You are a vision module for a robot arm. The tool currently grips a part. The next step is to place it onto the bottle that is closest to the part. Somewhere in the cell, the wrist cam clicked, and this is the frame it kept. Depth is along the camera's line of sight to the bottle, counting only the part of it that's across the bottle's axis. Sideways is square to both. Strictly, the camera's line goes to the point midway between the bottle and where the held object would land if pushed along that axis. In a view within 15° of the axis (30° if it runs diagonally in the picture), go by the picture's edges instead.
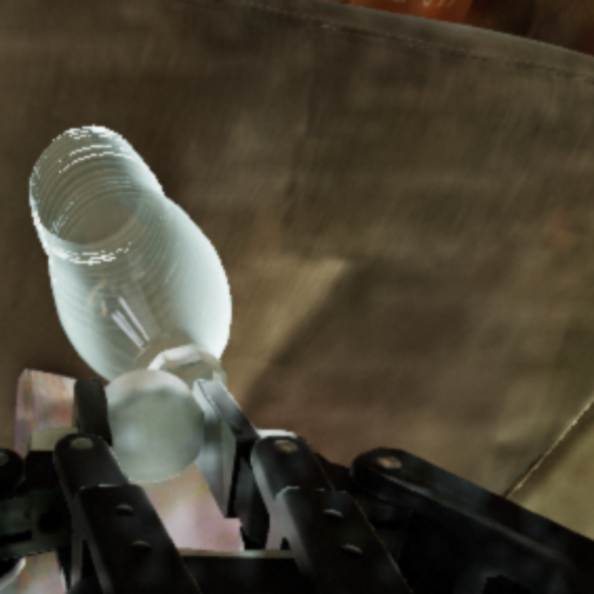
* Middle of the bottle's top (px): [188, 394]
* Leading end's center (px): [144, 417]
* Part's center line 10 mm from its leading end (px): [150, 433]
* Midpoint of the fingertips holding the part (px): [143, 410]
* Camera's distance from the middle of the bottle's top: 18.1 cm
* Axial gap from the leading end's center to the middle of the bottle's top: 8.8 mm
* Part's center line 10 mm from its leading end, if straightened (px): [153, 440]
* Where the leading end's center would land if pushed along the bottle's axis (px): [137, 398]
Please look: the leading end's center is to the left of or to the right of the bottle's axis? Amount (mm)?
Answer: Left, 14.1 mm
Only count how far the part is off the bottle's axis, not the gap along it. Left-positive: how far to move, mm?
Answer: -14.1 mm
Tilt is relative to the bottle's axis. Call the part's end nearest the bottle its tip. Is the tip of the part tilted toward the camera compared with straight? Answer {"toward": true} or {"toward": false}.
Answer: {"toward": false}
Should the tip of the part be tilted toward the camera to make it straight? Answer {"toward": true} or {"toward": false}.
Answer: {"toward": true}
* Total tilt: 15°
